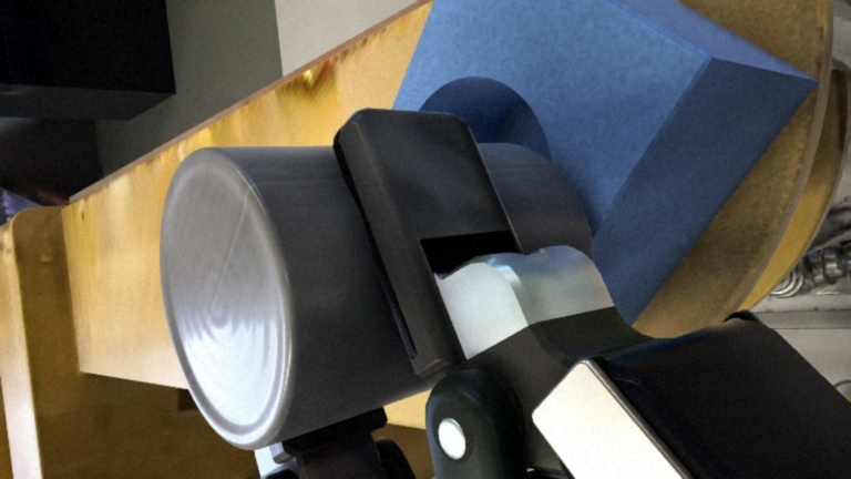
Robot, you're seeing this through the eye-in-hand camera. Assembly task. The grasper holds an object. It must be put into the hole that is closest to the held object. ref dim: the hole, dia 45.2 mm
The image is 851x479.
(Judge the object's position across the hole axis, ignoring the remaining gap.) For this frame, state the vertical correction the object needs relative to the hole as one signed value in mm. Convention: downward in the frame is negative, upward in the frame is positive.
+15.2 mm
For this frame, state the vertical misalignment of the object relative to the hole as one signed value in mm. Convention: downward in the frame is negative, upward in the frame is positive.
-15.2 mm
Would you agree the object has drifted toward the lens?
Yes
